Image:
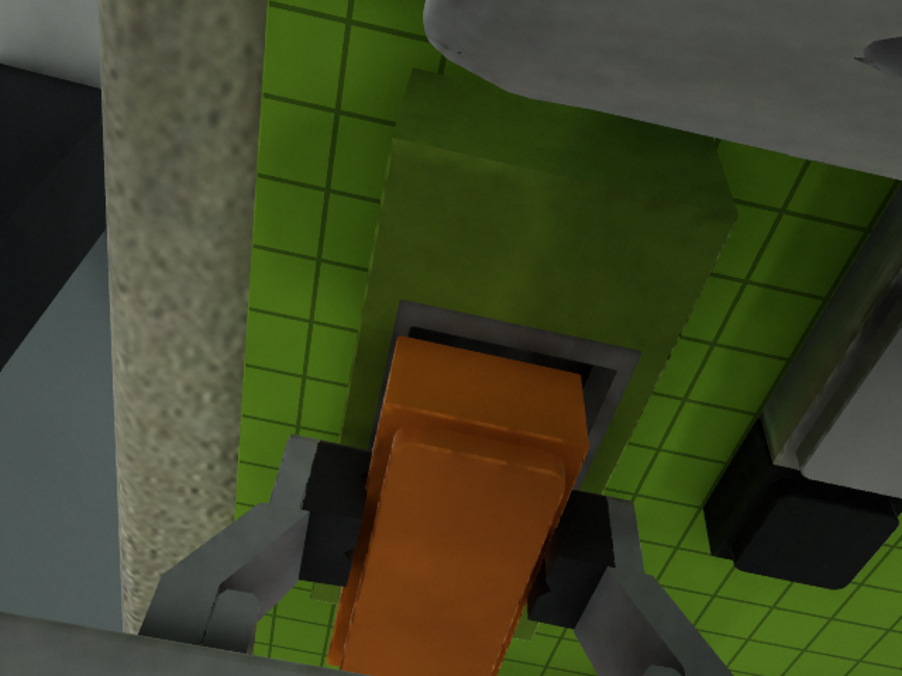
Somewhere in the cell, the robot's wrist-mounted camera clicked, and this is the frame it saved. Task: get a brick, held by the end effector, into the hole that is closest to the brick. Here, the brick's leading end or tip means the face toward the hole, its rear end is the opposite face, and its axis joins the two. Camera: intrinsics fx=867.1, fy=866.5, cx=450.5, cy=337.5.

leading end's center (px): (450,490)
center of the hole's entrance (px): (471,478)
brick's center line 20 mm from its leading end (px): (443,572)
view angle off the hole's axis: 48°
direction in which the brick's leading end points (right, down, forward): [0.06, -0.54, 0.84]
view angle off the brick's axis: 43°
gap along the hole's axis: 5.6 mm
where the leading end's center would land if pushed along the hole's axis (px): (452,468)
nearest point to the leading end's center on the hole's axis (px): (469,500)
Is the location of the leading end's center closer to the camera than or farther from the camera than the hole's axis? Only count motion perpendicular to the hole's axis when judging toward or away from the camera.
closer
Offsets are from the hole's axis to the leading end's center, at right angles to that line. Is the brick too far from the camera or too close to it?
Too close to the camera, by 2.3 mm.
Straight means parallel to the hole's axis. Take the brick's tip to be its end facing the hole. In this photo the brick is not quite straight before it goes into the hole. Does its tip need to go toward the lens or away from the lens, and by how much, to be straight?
Toward the lens, 6°
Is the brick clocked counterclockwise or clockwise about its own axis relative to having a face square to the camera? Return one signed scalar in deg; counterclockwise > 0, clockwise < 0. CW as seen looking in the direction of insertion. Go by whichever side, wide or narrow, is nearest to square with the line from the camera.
-9
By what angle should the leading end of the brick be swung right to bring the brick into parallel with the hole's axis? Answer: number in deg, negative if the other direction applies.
1
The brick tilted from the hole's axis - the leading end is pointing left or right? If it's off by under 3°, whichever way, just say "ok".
ok
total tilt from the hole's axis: 6°
